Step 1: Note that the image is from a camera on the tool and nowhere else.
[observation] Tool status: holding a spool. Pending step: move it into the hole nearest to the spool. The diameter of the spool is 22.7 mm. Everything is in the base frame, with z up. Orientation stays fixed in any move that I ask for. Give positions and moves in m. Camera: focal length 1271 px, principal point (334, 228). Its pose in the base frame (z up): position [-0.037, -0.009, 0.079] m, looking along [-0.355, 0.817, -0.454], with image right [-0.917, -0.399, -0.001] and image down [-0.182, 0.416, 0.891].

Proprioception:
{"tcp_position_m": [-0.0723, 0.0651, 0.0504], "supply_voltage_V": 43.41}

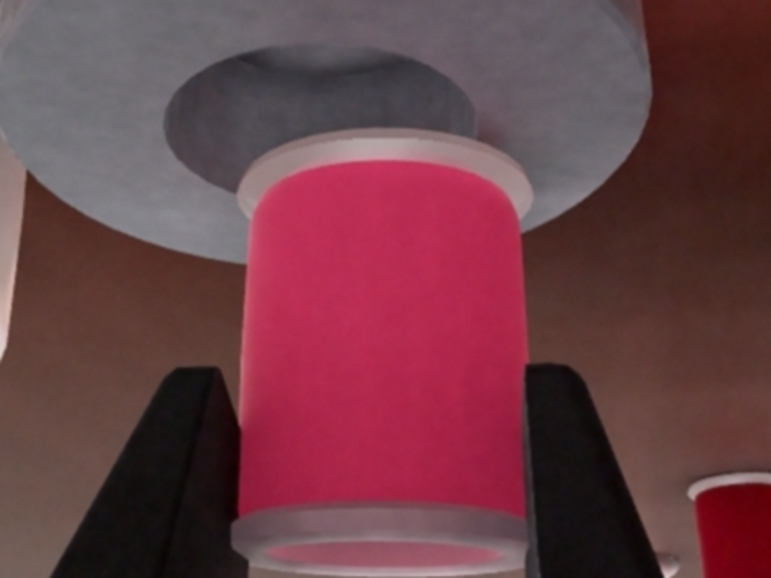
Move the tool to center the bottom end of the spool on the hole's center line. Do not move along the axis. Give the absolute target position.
[-0.0672, 0.0657, 0.0504]
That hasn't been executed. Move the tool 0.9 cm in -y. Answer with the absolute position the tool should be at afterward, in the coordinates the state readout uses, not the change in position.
[-0.0723, 0.0561, 0.0504]
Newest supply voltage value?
43.41 V
